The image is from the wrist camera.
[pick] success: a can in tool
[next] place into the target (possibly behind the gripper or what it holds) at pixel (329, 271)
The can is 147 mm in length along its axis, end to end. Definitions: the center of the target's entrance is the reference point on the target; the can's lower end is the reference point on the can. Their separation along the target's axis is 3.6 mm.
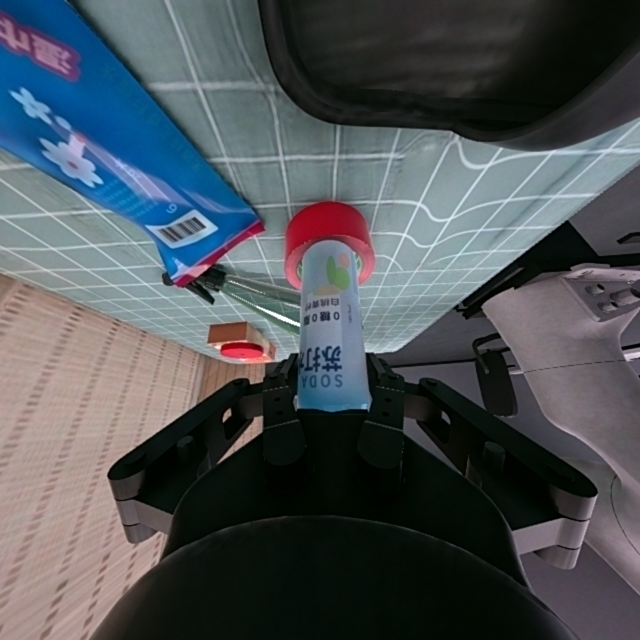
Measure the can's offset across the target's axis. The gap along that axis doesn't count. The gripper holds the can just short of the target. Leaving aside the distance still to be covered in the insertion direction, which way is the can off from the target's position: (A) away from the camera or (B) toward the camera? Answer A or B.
B

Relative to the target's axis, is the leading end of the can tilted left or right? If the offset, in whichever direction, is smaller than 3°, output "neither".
right

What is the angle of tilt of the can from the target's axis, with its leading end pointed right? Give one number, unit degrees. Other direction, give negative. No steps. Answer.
4
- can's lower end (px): (328,256)
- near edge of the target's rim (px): (327,247)
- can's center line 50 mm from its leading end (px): (330,301)
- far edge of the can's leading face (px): (330,270)
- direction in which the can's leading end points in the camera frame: [-0.01, -0.92, 0.38]
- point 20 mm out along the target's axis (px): (331,286)
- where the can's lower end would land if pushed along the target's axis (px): (328,253)
